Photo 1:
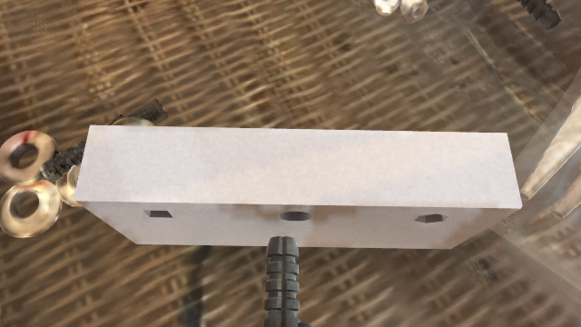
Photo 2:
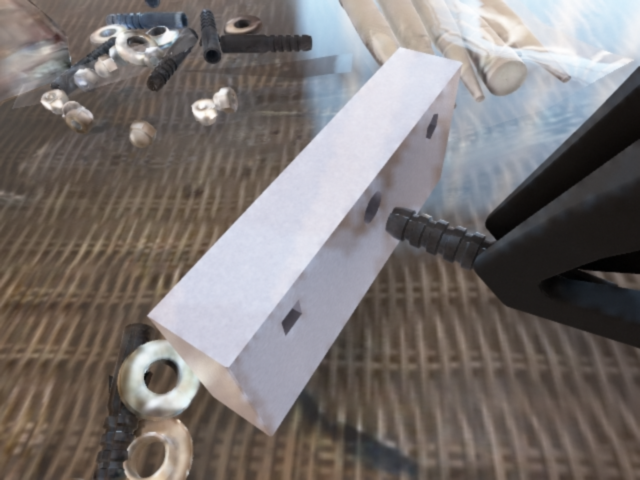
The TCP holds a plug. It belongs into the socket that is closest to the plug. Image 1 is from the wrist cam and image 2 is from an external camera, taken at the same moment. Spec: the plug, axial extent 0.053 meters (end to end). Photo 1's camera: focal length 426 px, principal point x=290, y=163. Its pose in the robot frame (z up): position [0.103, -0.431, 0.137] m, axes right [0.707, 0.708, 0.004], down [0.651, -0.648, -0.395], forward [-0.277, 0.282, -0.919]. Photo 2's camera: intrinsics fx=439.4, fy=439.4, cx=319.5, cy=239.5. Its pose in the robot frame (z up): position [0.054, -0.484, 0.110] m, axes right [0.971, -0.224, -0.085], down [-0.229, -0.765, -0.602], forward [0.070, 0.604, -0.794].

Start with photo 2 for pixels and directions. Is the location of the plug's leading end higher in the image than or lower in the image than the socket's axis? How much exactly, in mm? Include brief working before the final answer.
Leading end at x=390, y=219, socket at x=372, y=207
Gap along the axis ≈ 7.2 mm
Pushed straight in, it lands at x=366, y=209
Its miss has a component of 3.8 px down in the image
Scale that way ≈ 3.63 px/mm
Offset = 3.8 / 3.63 = 1.0 mm
Answer: 1.0 mm lower
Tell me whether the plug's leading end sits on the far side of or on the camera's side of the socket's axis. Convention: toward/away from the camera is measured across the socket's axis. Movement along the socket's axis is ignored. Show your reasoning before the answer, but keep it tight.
Photo 2: leading end at x=390, y=219, socket at x=372, y=207
Photo 1: leading end at x=282, y=238, socket at x=295, y=216
Let g be the gap along the axis, d the offset away from photo 2's camera, and s the offset downward in photo 2
s ≈ 1.1 mm
In photo 2 it looks 5.5 mm out along the axis: 0.95 g + 0.31 d = 5.5
In photo 1 it looks -3.5 mm across the axis (right is positive): 0.6 d - 0.8 s = -3.5
Solving: g = 7.2 mm, d = -4.4 mm
Answer: camera's side
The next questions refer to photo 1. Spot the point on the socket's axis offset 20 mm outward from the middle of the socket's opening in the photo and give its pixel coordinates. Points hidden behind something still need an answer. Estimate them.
x=294, y=286
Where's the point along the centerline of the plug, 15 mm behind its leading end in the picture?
x=281, y=293
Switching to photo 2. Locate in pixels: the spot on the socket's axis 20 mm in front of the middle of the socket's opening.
x=439, y=234
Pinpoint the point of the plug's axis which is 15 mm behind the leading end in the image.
x=444, y=240
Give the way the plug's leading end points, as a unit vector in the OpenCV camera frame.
[-0.84, -0.38, 0.39]
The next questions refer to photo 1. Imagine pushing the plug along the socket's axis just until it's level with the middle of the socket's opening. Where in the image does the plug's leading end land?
x=283, y=213
